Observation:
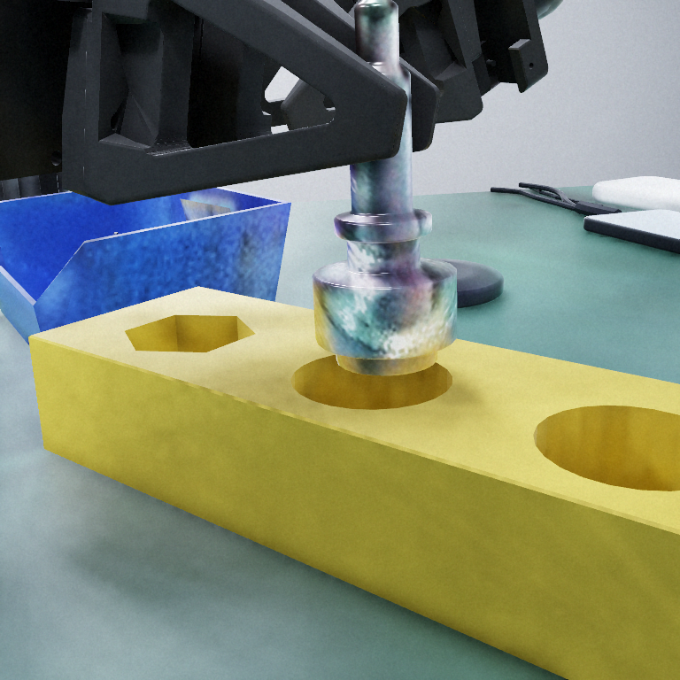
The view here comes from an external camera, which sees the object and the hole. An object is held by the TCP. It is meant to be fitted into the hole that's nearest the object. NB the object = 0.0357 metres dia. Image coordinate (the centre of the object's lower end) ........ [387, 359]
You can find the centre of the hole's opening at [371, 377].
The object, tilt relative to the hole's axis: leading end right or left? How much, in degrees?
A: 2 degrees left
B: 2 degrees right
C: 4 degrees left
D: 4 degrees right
B
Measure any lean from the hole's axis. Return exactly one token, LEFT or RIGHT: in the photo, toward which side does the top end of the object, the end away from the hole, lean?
LEFT
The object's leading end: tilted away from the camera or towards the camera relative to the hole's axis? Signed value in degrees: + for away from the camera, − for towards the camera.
-1
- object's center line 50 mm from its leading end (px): [380, 161]
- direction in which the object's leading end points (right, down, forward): [0.05, 0.95, 0.29]
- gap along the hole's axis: 5.0 mm
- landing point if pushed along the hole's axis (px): [387, 377]
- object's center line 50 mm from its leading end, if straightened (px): [386, 161]
